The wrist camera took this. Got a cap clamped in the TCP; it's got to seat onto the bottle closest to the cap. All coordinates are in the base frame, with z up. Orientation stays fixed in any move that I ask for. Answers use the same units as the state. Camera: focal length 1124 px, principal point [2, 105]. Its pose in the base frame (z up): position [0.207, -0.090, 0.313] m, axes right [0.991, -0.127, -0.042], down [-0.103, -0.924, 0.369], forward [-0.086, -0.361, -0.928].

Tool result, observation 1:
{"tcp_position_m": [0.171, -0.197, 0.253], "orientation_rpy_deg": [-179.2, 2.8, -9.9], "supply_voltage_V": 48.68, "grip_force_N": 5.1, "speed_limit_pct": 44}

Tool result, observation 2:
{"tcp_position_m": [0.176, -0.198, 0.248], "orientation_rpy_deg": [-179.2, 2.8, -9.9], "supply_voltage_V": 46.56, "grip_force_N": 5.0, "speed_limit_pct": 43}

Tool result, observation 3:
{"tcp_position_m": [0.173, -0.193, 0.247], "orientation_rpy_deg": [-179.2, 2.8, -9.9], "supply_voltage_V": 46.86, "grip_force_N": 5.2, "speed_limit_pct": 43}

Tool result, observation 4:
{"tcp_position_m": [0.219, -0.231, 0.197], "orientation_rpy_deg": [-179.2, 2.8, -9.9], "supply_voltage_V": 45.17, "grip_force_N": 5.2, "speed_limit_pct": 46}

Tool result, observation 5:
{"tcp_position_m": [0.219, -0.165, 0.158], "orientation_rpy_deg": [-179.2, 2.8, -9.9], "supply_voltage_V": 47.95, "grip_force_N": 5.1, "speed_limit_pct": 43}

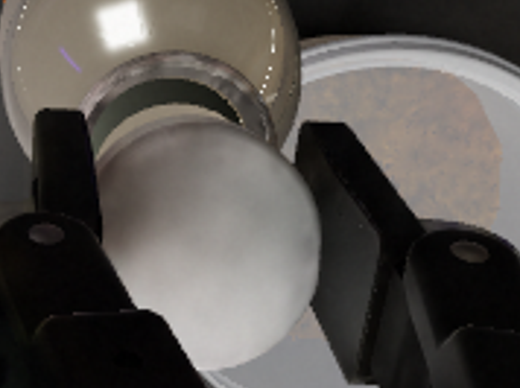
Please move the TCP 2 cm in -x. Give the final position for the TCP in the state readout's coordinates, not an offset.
[0.199, -0.165, 0.158]
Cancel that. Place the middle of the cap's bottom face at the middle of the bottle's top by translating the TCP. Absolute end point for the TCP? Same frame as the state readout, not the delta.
[0.219, -0.164, 0.134]
